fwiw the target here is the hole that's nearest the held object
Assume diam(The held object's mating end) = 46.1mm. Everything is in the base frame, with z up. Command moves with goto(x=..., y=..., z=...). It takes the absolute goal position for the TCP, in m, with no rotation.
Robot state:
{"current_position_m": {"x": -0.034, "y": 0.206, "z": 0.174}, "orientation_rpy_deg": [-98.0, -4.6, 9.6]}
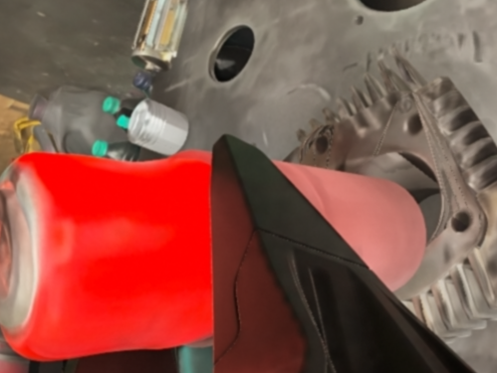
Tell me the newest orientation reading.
[-98.0, -4.6, 9.6]
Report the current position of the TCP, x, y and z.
{"x": -0.034, "y": 0.206, "z": 0.174}
